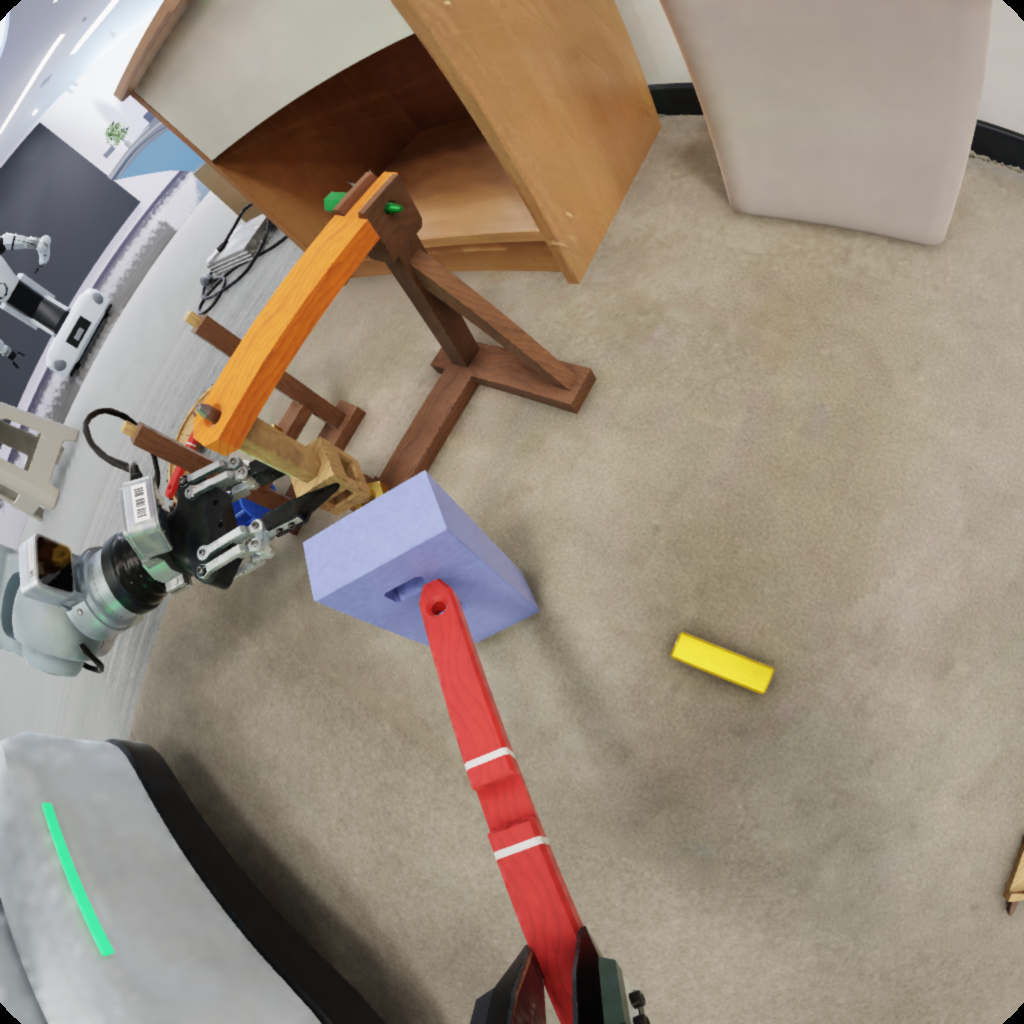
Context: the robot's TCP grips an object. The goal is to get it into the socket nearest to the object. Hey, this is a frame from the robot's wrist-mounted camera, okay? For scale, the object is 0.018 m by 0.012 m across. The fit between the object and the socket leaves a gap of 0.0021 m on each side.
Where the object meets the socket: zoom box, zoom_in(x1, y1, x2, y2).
zoom_in(340, 480, 540, 680)
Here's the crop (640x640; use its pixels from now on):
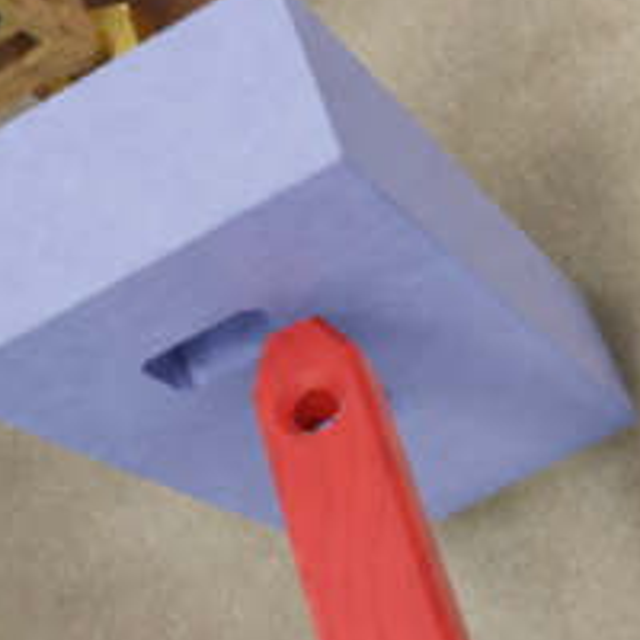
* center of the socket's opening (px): (217, 350)
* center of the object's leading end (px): (302, 341)
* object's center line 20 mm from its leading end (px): (331, 438)
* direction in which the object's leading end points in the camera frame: [-0.32, -0.61, 0.72]
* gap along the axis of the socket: 4.0 mm
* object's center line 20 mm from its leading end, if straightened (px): (343, 454)
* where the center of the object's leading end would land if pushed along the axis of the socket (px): (295, 319)

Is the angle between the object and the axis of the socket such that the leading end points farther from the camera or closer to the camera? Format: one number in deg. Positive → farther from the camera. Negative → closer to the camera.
+16

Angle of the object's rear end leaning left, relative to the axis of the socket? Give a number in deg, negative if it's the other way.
+3

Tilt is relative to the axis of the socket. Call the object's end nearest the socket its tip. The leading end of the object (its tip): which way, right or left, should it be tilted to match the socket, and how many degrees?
Left, 3°

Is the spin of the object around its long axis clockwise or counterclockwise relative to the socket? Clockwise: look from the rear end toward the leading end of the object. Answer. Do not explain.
clockwise

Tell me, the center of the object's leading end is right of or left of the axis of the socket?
right

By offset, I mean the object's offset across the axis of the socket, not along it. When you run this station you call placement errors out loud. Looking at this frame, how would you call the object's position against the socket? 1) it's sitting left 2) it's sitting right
2
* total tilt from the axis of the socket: 16°
